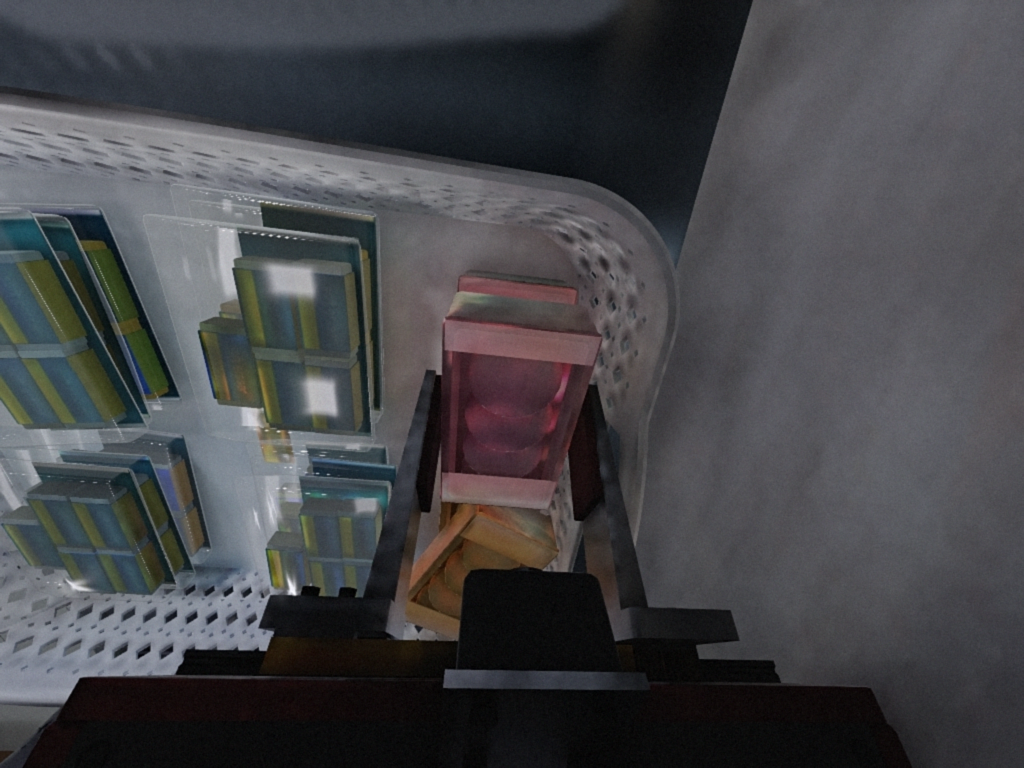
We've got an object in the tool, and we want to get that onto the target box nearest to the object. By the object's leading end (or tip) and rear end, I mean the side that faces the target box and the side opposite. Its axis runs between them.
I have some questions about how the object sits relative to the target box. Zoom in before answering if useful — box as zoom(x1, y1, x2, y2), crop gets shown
zoom(380, 140, 790, 550)
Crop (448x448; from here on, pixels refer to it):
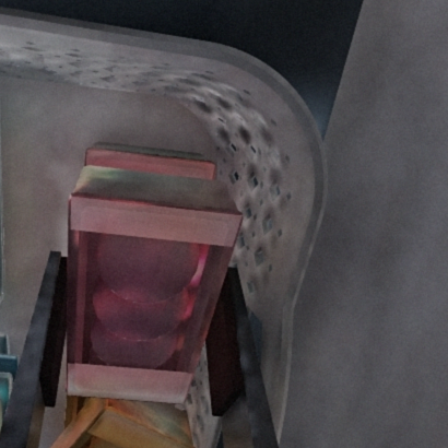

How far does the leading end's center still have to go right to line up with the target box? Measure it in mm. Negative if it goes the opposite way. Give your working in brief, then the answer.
Leading end at [139, 281], target box at [138, 265]
Gap along the axis ≈ 14.1 mm
Pushed straight on, it lands at [139, 265]
Its miss has a component of 0.9 px right
Scale that way ≈ 2.4 px/mm
Offset = 0.9 / 2.4 = 0.4 mm
Answer: -0.4

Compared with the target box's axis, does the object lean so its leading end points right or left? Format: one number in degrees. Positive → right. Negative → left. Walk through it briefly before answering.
Leading end at [139, 281]
20 mm back along its center line: [139, 317]
If it were straight, that would be at [140, 308]
The difference has a component of 1.5 px left
At about 2.91 px/mm, that's 1.5 / 2.91 = 0.5 mm
Its rear end leans asin(0.5 / 20) = 1° that way, so its leading end points right
Answer: 1

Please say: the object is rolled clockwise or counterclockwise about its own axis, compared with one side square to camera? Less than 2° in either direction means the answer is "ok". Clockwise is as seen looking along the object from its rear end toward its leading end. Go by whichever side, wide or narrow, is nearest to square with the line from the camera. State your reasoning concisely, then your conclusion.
Across its leading end, its midline runs from [77, 275] to [200, 287]
Square to the camera, that would run from [77, 280] to [201, 282]
So it's rolled about 6° clockwise
Answer: Clockwise

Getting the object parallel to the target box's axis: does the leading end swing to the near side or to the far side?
Far side

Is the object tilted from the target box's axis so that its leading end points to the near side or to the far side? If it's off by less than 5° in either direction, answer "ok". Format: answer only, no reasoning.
Near side

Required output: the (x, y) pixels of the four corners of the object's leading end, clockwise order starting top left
[81, 164], [229, 181], [179, 361], [74, 353]

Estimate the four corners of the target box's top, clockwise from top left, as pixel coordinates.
[83, 145], [219, 161], [180, 358], [73, 350]

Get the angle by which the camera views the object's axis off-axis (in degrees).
39°

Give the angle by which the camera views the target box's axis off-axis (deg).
26°

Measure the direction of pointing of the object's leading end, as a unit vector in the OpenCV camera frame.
[0.00, -0.60, 0.80]

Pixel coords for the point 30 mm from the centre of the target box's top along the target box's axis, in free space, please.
[139, 303]

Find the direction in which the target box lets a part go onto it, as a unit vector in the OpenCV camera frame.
[-0.02, -0.43, 0.90]

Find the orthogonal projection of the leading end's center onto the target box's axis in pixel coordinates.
[138, 281]
